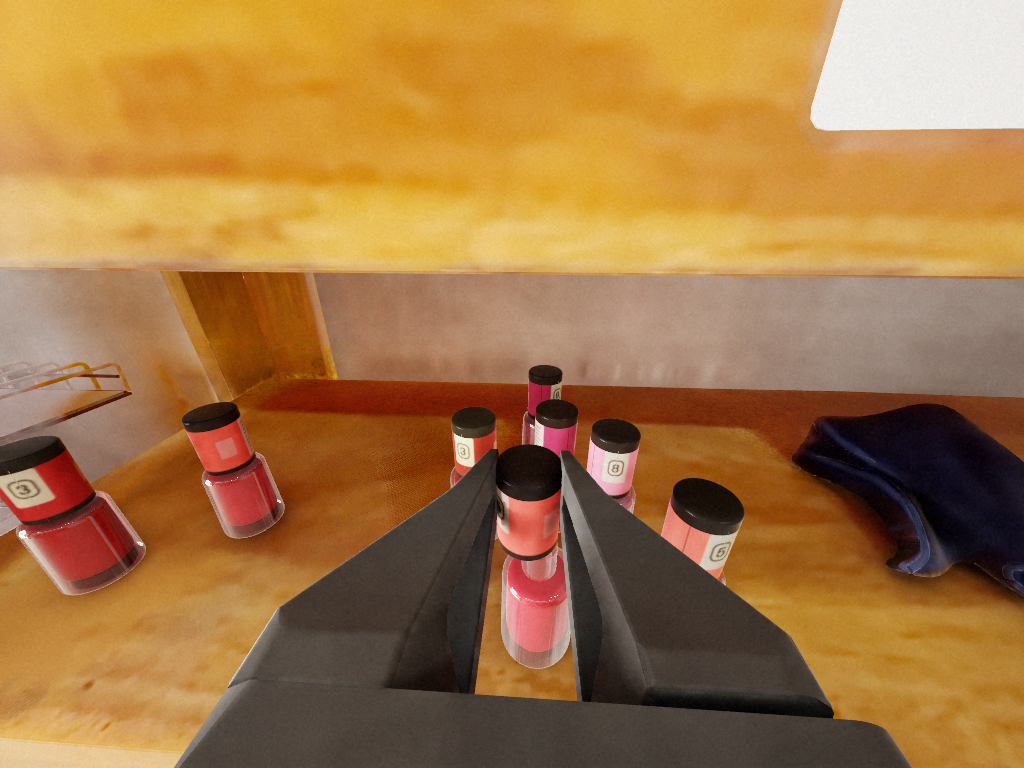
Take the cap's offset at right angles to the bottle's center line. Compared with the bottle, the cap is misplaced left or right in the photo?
Left
